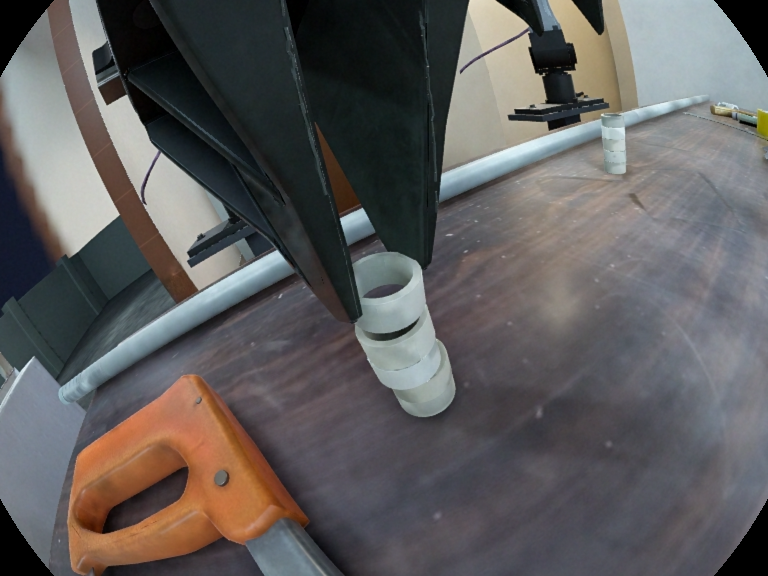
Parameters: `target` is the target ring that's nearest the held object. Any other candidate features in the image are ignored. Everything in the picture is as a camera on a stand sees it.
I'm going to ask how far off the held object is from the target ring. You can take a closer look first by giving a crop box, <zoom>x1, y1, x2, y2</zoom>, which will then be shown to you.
<zoom>350, 250, 480, 380</zoom>
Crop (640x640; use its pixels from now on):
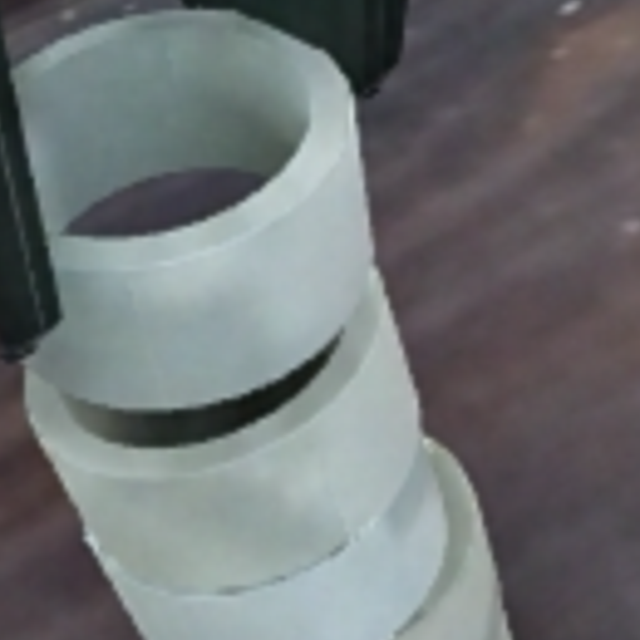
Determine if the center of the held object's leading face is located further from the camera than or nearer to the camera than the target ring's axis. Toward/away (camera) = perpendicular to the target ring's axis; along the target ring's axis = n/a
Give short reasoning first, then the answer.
Leading end at [183, 268], target ring at [198, 333]
Gap along the axis ≈ 3.0 mm
Pushed straight on, it lands at [200, 308]
Its miss has a component of 22.5 px further from the camera
Scale that way ≈ 10.93 px/mm
Offset = 22.5 / 10.93 = 2.1 mm
=> further
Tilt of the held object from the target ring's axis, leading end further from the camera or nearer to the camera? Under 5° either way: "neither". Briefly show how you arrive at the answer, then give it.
Leading end at [183, 268]
10 mm back along its center line: [147, 129]
If it were straight, that would be at [123, 124]
The difference has a component of 11.7 px nearer to the camera
At about 9.72 px/mm, that's 11.7 / 9.72 = 1.2 mm
Its top leans asin(1.2 / 10) = 7° that way, so its leading end points further from the camera
=> further
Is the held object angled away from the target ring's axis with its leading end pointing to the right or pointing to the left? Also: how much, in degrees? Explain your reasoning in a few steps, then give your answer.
Leading end at [183, 268]
10 mm back along its center line: [147, 129]
If it were straight, that would be at [123, 124]
The difference has a component of 20.7 px to the right
At about 19.34 px/mm, that's 20.7 / 19.34 = 1.1 mm
Its top leans asin(1.1 / 10) = 6° that way, so its leading end points to the left
=> left, 6°
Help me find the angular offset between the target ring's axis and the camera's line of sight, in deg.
52°
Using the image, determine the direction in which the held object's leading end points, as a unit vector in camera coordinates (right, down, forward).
[0.19, 0.75, 0.63]
